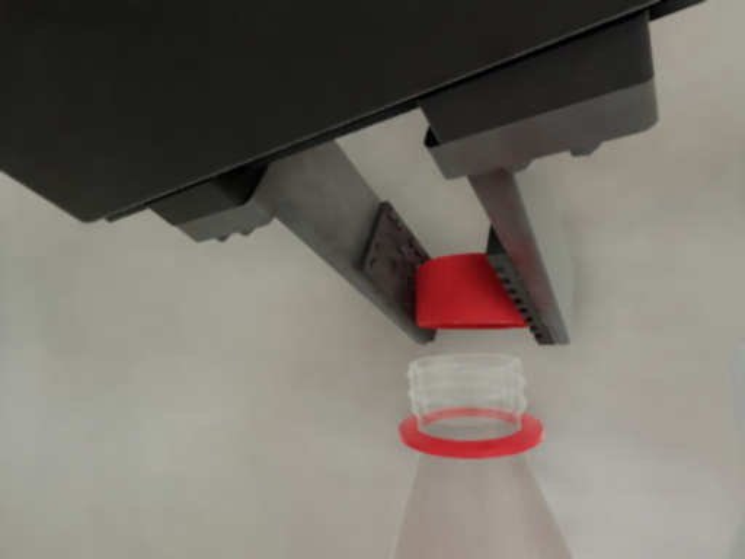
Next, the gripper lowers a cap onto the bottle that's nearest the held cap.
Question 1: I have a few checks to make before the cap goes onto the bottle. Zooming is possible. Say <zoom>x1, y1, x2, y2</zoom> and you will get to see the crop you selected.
<zoom>340, 190, 540, 390</zoom>
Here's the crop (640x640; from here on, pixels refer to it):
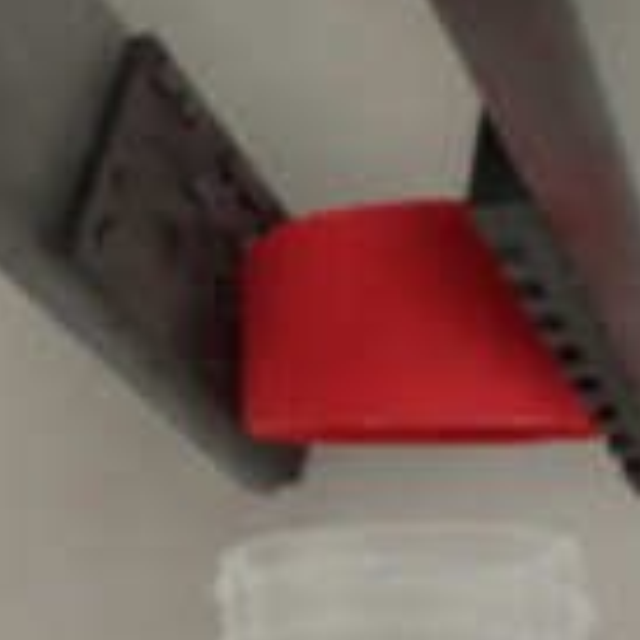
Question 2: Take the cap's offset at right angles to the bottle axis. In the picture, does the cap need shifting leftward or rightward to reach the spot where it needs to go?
It needs shifting leftward.
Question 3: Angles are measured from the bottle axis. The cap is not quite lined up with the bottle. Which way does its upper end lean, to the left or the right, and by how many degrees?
To the right, 2.9°
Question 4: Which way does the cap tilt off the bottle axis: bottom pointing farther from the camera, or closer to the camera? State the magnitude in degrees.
closer, 8.8 deg
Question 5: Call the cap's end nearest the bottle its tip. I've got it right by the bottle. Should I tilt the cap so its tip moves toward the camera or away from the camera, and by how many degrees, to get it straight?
Tip away from the camera, 8.8°
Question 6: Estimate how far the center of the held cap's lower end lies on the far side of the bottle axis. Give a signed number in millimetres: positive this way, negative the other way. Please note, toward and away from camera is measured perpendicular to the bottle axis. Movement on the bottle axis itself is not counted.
13
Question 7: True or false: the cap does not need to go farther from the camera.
True
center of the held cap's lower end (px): [433, 434]
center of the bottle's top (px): [395, 549]
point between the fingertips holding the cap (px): [482, 373]
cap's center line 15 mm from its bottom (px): [427, 253]
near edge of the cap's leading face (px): [437, 420]
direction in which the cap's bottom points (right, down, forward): [-0.01, 0.98, -0.17]
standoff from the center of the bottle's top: 7 mm
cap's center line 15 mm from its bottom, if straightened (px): [418, 250]
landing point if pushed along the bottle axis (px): [440, 519]
